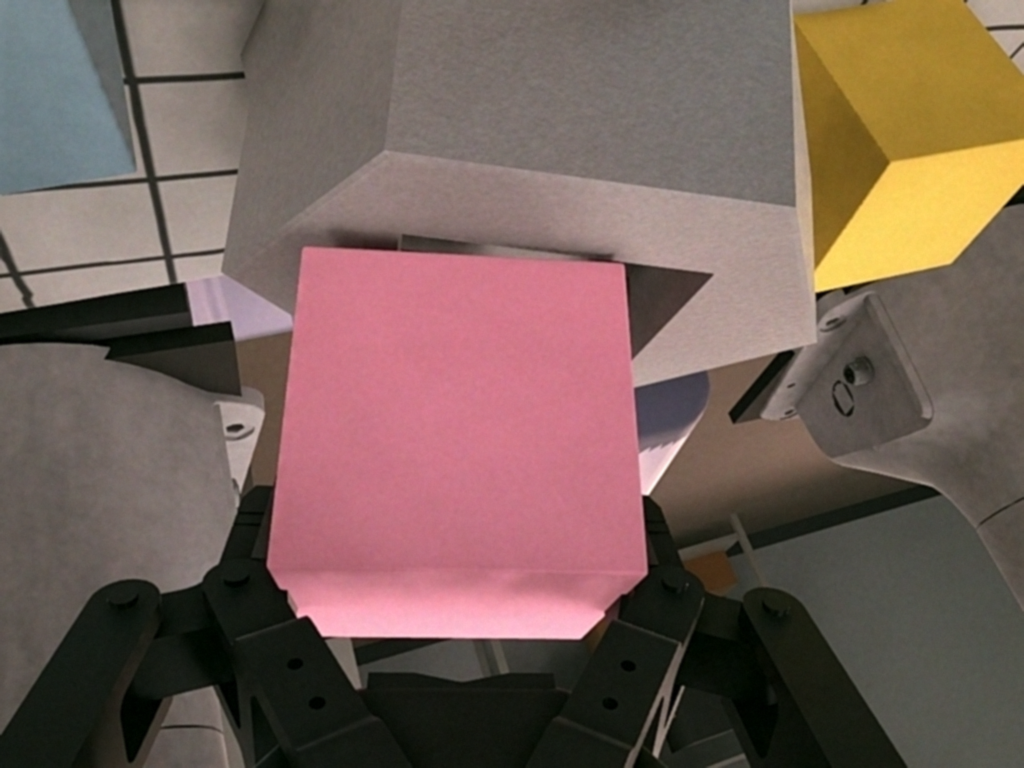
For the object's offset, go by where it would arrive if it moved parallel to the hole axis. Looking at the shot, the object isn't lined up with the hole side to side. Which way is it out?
Left

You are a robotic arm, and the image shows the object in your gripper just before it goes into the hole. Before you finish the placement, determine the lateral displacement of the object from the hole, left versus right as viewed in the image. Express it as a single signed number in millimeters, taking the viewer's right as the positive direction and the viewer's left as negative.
-19 mm

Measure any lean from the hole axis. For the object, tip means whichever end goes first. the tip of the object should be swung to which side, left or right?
right

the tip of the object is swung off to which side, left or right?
left

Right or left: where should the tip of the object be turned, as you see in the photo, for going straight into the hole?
right

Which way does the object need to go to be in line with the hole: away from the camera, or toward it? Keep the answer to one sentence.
It needs to go away from the camera.

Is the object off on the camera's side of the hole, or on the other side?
the camera's side

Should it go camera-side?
No.

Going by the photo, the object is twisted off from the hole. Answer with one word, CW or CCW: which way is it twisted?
CCW

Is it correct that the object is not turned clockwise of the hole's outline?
Yes

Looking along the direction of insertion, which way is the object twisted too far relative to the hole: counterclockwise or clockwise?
counterclockwise

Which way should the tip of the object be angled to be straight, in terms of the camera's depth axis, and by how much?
Toward the camera, 9°
